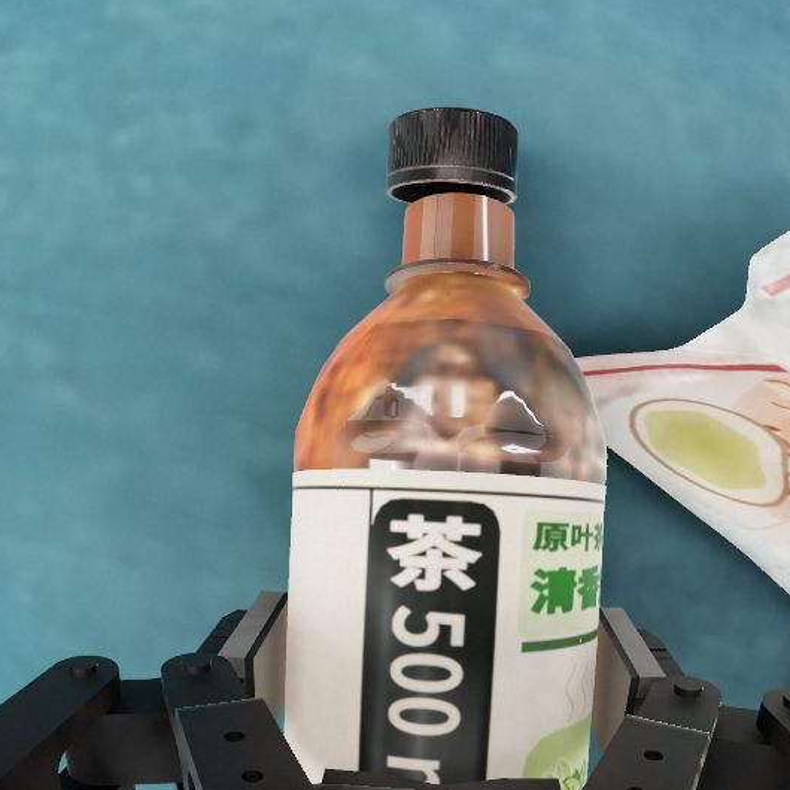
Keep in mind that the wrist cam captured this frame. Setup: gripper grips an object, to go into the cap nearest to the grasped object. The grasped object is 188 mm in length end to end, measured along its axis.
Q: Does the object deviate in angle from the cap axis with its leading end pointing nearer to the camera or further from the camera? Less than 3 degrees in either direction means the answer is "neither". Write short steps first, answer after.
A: If it were straight, the object would be seen about 79° from end-on
It's seen about 65° from end-on
Its rear end leans 79 - 65 = 14° nearer to the camera, so its leading end points further from the camera
Final answer: Further
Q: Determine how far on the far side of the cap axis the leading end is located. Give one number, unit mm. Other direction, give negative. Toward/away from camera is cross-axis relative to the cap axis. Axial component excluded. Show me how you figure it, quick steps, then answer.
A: Leading end at (459, 216), cap at (451, 195)
Gap along the axis ≈ 4.8 mm
Pushed straight in, it lands at (460, 196)
Its miss has a component of 0.5 px further from the camera
Scale that way ≈ 0.92 px/mm
Offset = 0.5 / 0.92 = 0.5 mm
Final answer: 0.5
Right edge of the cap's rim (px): (511, 198)
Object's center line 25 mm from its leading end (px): (456, 320)
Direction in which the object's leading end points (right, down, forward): [0.05, -1.00, 0.07]
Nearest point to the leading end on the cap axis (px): (450, 216)
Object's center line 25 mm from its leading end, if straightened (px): (455, 324)
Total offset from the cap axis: 2.2 mm
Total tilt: 14 degrees
